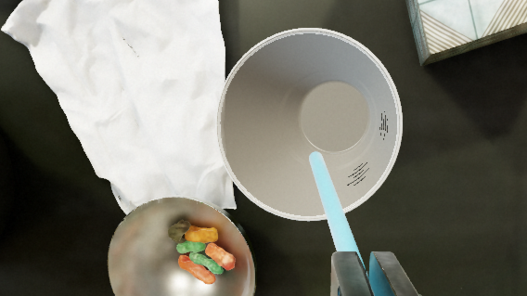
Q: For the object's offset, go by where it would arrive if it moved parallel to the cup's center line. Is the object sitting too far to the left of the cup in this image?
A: No
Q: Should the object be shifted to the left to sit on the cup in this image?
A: Yes
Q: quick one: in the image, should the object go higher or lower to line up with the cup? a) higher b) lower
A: a
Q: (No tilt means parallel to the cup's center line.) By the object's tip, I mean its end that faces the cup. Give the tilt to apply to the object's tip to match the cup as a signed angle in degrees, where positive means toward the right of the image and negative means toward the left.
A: +12°
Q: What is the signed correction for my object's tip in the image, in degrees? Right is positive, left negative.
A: 12°
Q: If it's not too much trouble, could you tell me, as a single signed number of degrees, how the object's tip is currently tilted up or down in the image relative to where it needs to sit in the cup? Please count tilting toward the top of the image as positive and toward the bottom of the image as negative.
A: +11°
